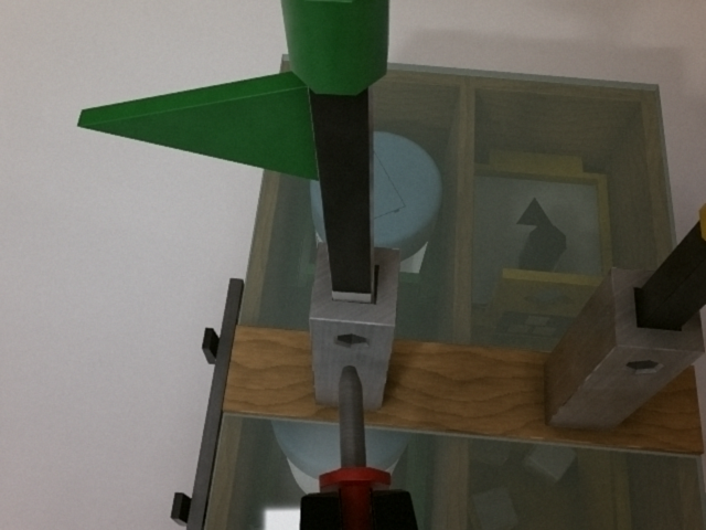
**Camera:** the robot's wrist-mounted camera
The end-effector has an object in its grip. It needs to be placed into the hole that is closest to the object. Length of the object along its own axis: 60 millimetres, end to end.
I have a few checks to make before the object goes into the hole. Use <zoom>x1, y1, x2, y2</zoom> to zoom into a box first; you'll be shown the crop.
<zoom>240, 290, 460, 510</zoom>
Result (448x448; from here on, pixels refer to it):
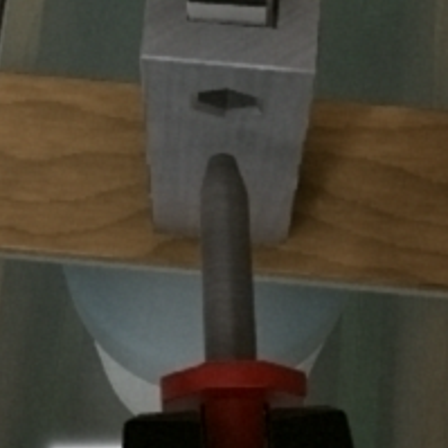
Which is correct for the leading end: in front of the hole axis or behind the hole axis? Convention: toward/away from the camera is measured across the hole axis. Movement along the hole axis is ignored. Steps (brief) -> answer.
Leading end at [221, 157], hole at [226, 103]
Gap along the axis ≈ 4.7 mm
Pushed straight in, it lands at [224, 121]
Its miss has a component of 17.9 px away from the viewer
Scale that way ≈ 2.99 px/mm
Offset = 17.9 / 2.99 = 6.0 mm
Answer: behind
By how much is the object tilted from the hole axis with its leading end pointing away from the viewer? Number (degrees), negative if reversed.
4
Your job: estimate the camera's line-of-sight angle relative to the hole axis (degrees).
69°
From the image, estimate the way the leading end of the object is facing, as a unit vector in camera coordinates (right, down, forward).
[-0.05, -0.86, 0.51]
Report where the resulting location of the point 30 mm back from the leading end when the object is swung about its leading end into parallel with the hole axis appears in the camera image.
[197, 412]
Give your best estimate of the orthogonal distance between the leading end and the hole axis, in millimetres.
6.0 mm
